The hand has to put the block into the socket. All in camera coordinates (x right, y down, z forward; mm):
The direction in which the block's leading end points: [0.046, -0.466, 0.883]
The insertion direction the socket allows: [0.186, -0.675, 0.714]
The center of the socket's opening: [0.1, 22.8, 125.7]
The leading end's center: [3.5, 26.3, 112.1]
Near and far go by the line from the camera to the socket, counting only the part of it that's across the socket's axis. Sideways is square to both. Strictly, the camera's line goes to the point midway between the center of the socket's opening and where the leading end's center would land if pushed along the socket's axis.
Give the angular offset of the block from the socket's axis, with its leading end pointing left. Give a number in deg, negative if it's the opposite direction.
6
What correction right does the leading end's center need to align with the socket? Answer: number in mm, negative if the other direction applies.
-4.8
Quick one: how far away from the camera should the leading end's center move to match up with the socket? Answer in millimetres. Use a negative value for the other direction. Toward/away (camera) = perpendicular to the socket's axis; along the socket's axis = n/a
7.4
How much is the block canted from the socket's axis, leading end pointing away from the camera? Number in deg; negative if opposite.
16
